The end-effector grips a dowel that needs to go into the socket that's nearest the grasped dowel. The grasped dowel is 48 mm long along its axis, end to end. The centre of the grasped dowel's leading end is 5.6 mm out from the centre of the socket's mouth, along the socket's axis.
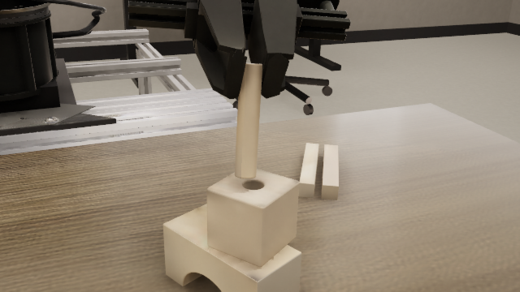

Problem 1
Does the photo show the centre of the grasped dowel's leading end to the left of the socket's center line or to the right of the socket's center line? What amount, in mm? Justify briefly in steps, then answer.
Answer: Leading end at (245, 176), socket at (253, 184)
Gap along the axis ≈ 5.6 mm
Pushed straight in, it lands at (245, 188)
Its miss has a component of 8.1 px to the left
Scale that way ≈ 2.31 px/mm
Offset = 8.1 / 2.31 = 3.5 mm
So: left, 3.5 mm
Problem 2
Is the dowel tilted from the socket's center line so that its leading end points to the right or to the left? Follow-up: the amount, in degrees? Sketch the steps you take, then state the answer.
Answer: Leading end at (245, 176)
30 mm back along its center line: (249, 106)
If it were straight, that would be at (246, 109)
The difference has a component of 2.8 px to the right
At about 2.45 px/mm, that's 2.8 / 2.45 = 1.1 mm
Its top leans asin(1.1 / 30) = 2° that way, so its leading end points to the left
So: left, 2°
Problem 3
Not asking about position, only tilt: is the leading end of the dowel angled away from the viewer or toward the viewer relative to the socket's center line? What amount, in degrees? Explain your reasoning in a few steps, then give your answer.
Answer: Leading end at (245, 176)
30 mm back along its center line: (249, 106)
If it were straight, that would be at (246, 109)
The difference has a component of 5.4 px away from the viewer
At about 0.79 px/mm, that's 5.4 / 0.79 = 6.8 mm
Its top leans asin(6.8 / 30) = 13° that way, so its leading end points toward the viewer
So: toward, 13°
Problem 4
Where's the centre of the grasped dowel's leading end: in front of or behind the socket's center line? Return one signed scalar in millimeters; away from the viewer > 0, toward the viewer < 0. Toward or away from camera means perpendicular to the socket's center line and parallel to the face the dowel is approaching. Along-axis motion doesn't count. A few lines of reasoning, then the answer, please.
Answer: Leading end at (245, 176), socket at (253, 184)
Gap along the axis ≈ 5.6 mm
Pushed straight in, it lands at (245, 188)
Its miss has a component of 3.9 px toward the viewer
Scale that way ≈ 1.07 px/mm
Offset = 3.9 / 1.07 = 3.6 mm
So: -3.6
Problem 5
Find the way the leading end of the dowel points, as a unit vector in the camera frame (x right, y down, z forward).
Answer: [-0.06, 0.98, 0.17]
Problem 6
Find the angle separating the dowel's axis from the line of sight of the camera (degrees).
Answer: 77°
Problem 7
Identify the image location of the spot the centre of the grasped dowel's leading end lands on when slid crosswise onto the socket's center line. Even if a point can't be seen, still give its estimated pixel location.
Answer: (253, 172)
